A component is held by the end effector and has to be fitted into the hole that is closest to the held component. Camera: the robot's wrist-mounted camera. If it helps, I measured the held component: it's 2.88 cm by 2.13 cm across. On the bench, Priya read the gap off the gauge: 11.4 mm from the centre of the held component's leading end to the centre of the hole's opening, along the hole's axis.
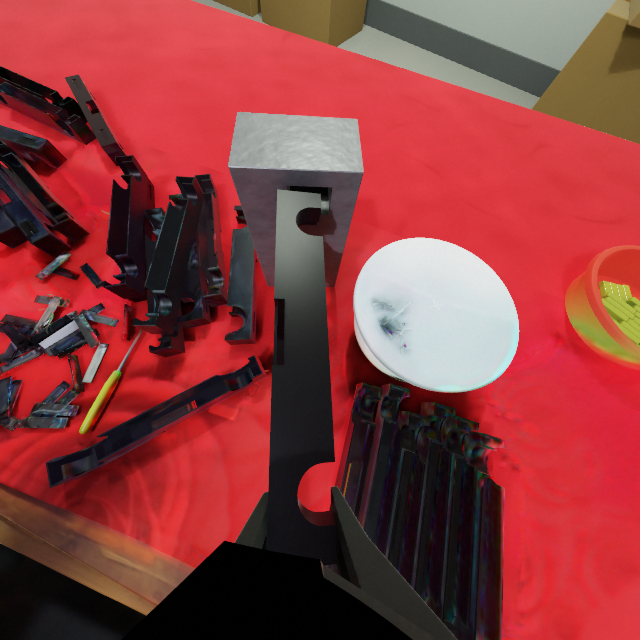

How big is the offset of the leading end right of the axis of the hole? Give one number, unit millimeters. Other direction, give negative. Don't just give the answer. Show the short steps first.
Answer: Leading end at [298, 204], hole at [309, 201]
Gap along the axis ≈ 11.4 mm
Pushed straight in, it lands at [298, 192]
Its miss has a component of 11.0 px left
Scale that way ≈ 1.35 px/mm
Offset = 11.0 / 1.35 = 8.1 mm
=> -8.1
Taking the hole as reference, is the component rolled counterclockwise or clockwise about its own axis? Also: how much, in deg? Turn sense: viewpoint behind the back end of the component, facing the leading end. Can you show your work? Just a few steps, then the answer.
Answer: Across its leading end, its midline runs from [277, 202] to [318, 206]
Matched to the hole, that would run from [277, 204] to [318, 204]
So it's rolled about 5° clockwise
=> Clockwise, 5°
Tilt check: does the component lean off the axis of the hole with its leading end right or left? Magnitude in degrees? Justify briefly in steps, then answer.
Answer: Leading end at [298, 204]
50 mm back along its center line: [298, 265]
If it were straight, that would be at [297, 265]
The difference has a component of 1.8 px right
At about 1.58 px/mm, that's 1.8 / 1.58 = 1.1 mm
Its back end leans asin(1.1 / 50) = 1° that way, so its leading end points left
=> Left, 1°
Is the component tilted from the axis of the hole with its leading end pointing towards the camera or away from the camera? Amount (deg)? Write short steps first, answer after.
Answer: If it were straight, the component would be seen about 43° from end-on
It's seen about 44° from end-on
Its back end leans 44 - 43 = 1° away from the camera, so its leading end points towards the camera
=> Towards, 1°
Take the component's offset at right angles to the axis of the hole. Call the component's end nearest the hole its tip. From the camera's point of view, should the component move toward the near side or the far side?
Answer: Toward the far side.
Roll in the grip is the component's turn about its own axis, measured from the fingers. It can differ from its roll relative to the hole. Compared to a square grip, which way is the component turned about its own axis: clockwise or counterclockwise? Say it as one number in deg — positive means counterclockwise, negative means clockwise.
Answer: -5
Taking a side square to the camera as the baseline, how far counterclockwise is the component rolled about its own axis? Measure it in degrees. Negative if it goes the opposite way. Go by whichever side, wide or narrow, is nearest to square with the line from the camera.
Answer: -4
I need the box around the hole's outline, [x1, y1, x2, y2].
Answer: [286, 185, 332, 214]
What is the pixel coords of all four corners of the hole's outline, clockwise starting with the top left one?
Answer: [286, 185], [332, 187], [329, 214], [288, 213]
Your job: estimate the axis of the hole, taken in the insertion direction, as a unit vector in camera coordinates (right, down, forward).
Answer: [-0.02, -0.94, 0.34]
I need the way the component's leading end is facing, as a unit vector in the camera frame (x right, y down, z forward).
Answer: [-0.04, -0.94, 0.33]
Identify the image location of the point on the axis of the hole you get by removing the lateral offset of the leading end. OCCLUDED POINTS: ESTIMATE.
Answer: [309, 212]
